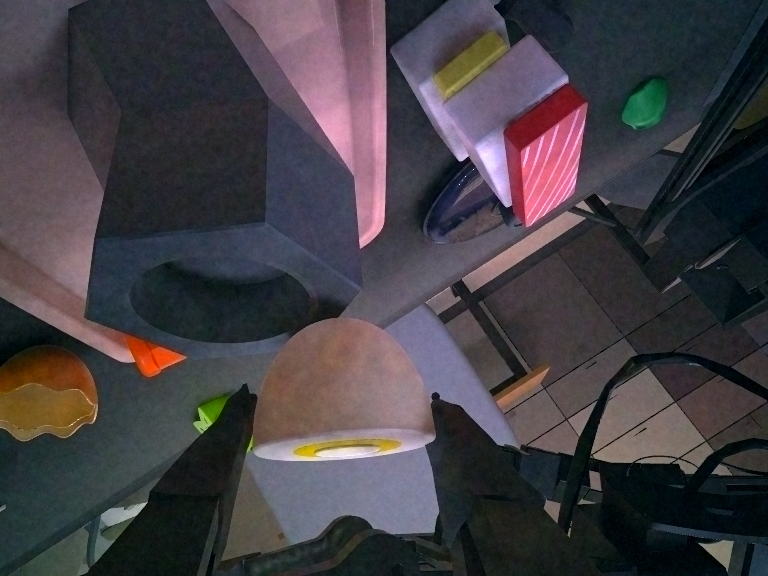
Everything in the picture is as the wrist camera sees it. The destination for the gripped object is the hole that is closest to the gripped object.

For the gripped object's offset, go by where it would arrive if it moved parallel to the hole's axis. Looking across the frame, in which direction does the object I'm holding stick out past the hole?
To the right.
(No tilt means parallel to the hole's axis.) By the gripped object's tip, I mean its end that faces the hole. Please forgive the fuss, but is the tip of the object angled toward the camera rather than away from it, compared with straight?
Yes
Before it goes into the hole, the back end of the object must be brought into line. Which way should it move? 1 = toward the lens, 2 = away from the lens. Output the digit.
1
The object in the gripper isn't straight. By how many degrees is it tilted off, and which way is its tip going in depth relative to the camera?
8°, tip toward the camera
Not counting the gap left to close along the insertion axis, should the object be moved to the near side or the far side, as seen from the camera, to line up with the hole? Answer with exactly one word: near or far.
near
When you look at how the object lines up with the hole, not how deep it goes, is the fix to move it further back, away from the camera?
No
